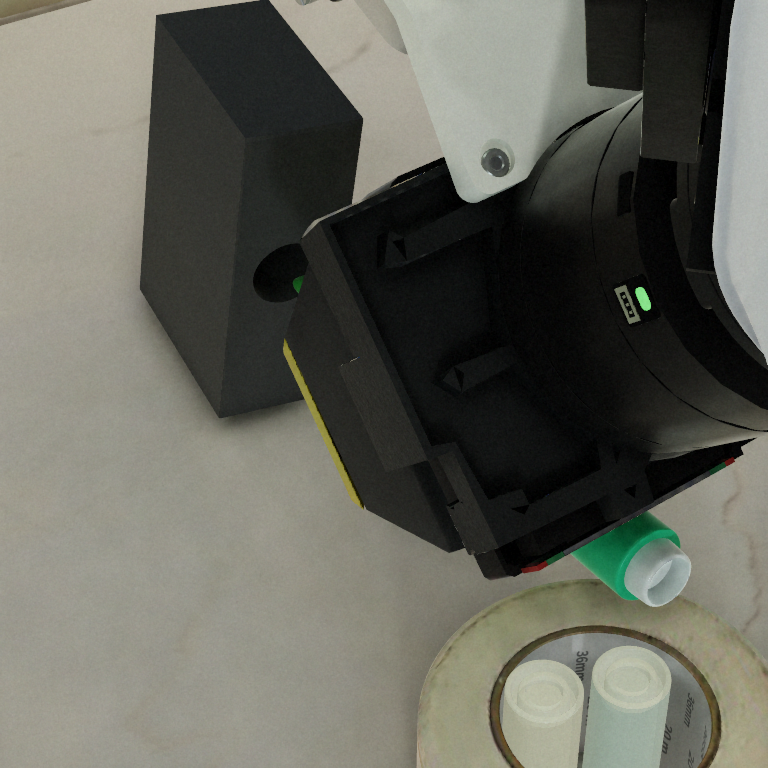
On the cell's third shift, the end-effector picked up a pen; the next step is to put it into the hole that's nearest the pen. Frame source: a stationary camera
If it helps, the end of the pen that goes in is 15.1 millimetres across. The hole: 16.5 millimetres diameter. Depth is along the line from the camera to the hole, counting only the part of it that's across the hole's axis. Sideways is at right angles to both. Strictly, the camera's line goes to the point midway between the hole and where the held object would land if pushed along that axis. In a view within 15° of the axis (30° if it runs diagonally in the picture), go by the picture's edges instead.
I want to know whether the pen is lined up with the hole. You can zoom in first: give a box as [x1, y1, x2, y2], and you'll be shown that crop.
[210, 220, 340, 350]
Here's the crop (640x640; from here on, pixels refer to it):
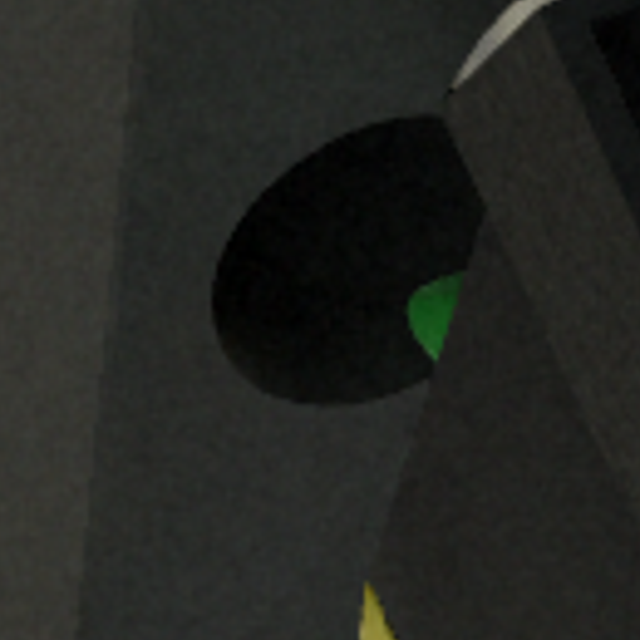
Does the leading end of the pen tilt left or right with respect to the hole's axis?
left
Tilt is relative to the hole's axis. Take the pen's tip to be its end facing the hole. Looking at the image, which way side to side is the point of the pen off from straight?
Left
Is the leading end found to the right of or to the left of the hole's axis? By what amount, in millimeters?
2 mm right
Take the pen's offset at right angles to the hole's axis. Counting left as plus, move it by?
2 mm
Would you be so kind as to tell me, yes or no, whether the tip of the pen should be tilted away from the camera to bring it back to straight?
No
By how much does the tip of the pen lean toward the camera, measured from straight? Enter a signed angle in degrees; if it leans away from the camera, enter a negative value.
-2.5°
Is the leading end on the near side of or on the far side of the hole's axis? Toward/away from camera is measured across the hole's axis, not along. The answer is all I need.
near side
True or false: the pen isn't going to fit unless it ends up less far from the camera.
False
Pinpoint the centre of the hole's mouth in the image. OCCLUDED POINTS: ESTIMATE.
(377, 261)
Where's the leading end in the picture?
(442, 286)
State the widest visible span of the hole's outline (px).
361
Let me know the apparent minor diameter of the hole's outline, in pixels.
251
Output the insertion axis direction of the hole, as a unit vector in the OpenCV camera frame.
[-0.44, -0.62, 0.65]
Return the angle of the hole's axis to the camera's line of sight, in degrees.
45.6
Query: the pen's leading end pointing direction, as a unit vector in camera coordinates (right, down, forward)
[-0.57, -0.48, 0.67]
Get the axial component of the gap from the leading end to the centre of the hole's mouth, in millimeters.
6
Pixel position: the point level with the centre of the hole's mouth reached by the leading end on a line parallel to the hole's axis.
(384, 203)
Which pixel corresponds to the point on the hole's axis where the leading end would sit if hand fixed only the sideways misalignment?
(435, 344)
